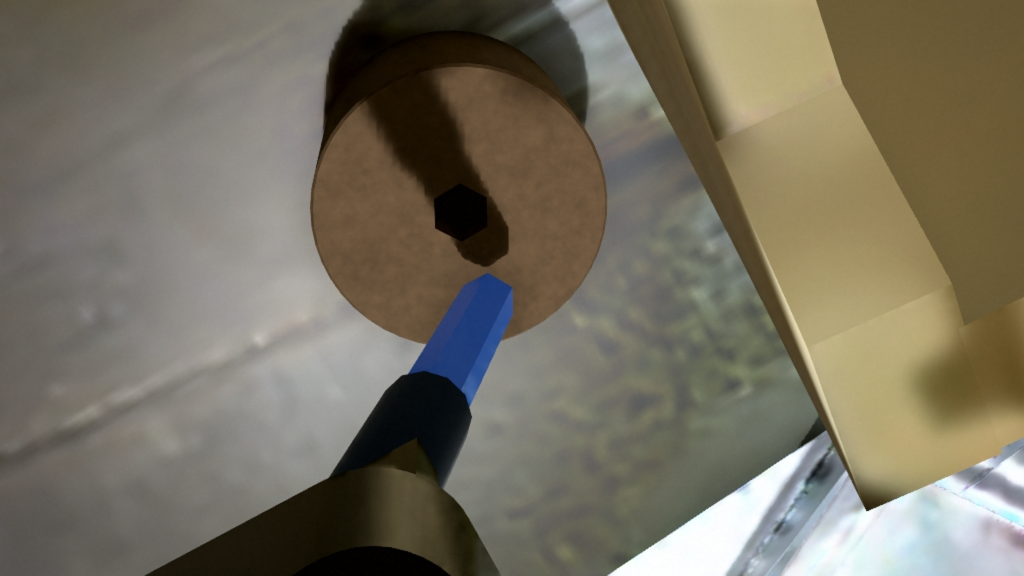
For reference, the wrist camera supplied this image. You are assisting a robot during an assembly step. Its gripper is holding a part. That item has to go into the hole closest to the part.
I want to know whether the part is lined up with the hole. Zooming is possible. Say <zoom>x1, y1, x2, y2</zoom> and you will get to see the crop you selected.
<zoom>380, 170, 680, 470</zoom>
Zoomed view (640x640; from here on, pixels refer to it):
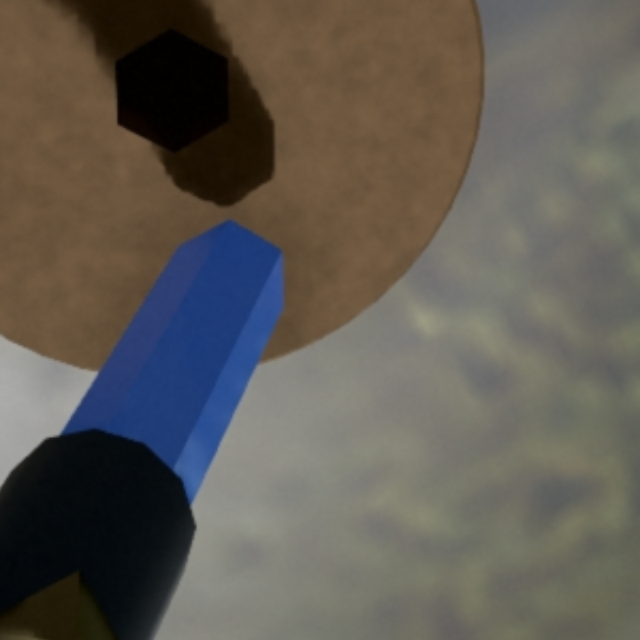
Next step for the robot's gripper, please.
Tilt the part's back end 14° right and 5° farther from the camera, pivoting on its leading end. Shift the part 1.6 mm left and 11.0 mm closer to the camera. Then slide it straight in.
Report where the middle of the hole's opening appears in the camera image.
[172, 91]
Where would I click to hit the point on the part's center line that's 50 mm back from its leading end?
[78, 556]
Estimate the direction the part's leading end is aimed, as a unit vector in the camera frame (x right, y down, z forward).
[0.16, -0.32, 0.94]
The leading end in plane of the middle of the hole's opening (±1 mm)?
No
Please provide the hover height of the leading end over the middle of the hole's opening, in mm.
14.4 mm
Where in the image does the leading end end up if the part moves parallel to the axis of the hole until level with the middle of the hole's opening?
[216, 212]
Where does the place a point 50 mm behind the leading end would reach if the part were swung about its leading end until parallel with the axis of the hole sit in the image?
[299, 594]
